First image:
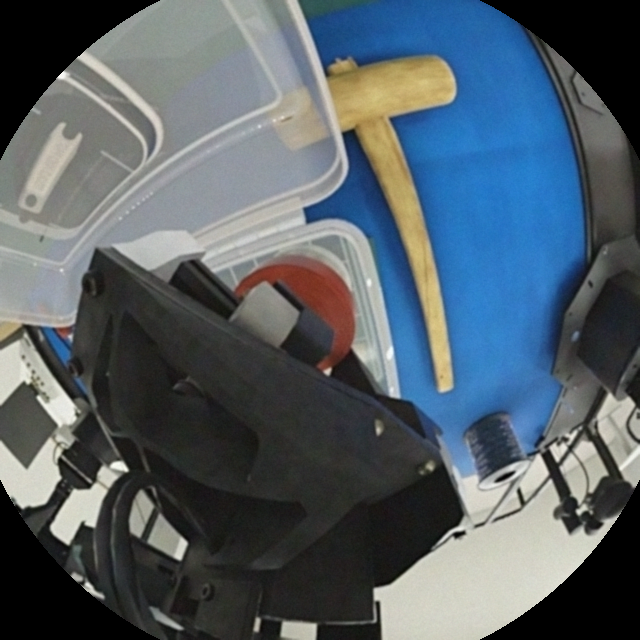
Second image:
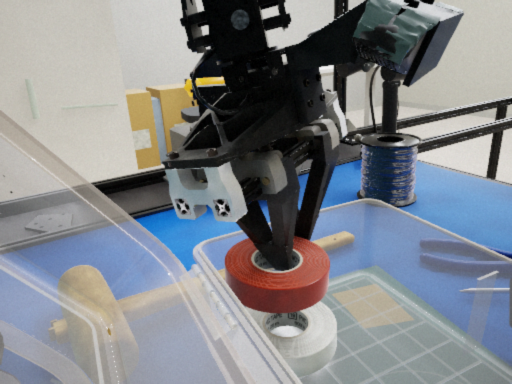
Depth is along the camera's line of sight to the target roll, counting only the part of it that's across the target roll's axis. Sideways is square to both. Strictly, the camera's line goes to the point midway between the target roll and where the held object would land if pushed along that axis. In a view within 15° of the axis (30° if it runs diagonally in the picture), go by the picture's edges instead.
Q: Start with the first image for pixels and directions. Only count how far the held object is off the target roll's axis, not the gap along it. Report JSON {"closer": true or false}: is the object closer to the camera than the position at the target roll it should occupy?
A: {"closer": true}
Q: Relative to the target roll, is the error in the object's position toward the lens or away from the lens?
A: Toward the lens
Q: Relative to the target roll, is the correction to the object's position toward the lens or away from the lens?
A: Away from the lens
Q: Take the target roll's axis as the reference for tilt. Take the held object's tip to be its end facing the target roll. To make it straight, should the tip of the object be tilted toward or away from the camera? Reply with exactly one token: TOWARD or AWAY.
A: AWAY
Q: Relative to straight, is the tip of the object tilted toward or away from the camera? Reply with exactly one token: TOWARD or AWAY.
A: TOWARD
